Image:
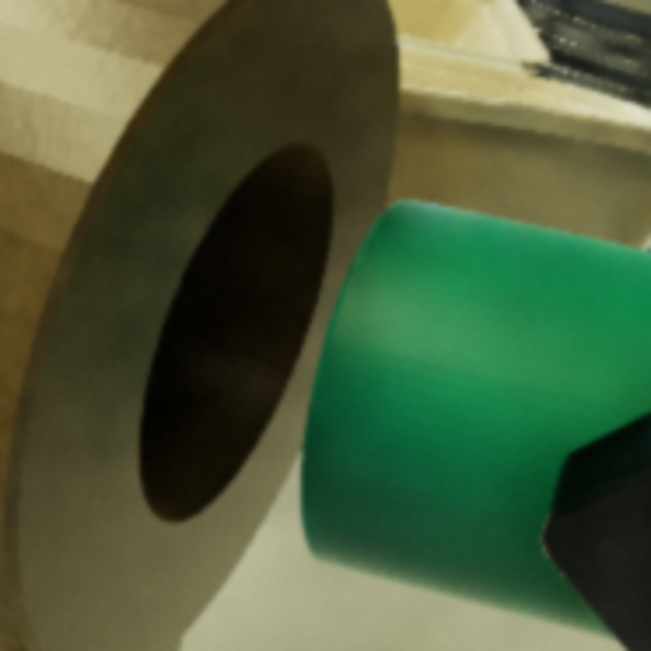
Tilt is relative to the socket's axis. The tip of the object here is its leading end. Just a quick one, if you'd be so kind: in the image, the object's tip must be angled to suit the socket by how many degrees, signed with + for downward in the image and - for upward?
-7°
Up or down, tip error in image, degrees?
Down 7°
